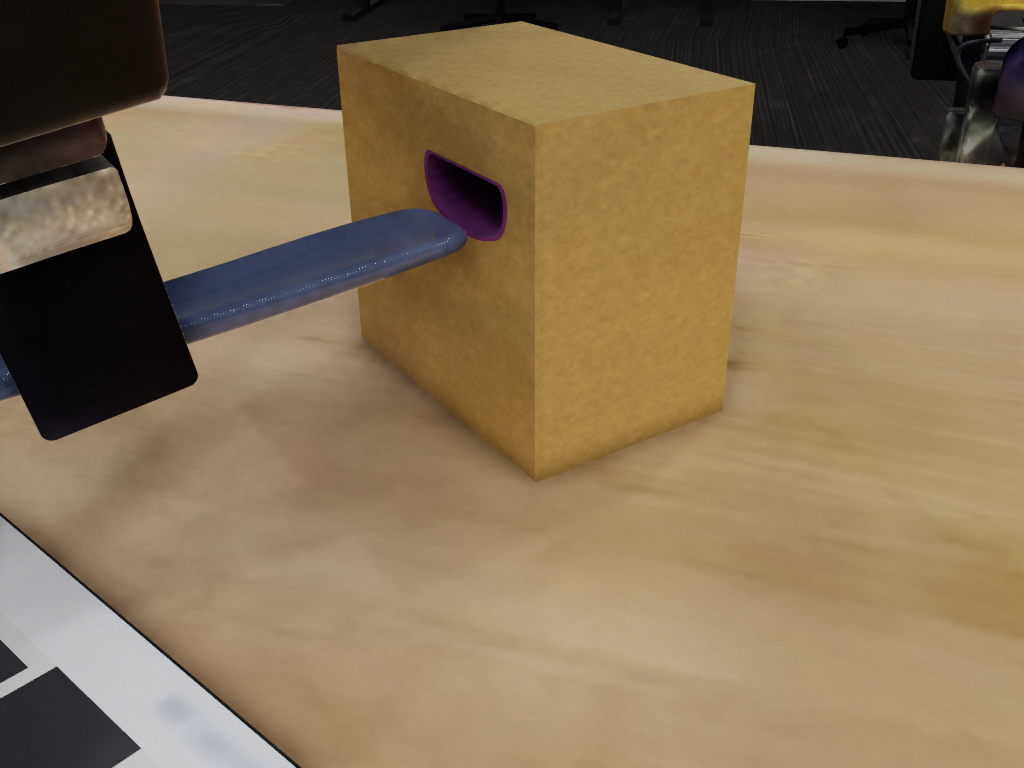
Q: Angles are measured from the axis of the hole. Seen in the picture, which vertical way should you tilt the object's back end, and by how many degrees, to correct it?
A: Up, 5°

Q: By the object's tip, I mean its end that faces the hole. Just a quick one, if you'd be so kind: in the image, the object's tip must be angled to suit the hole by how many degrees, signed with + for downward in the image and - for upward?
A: +5°

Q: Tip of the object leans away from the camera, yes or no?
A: No

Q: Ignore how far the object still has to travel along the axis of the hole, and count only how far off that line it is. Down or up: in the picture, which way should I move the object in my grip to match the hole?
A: up

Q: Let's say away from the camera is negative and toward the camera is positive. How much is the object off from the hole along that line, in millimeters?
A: -2 mm

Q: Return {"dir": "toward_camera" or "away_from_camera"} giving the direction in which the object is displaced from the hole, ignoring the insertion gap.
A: {"dir": "away_from_camera"}
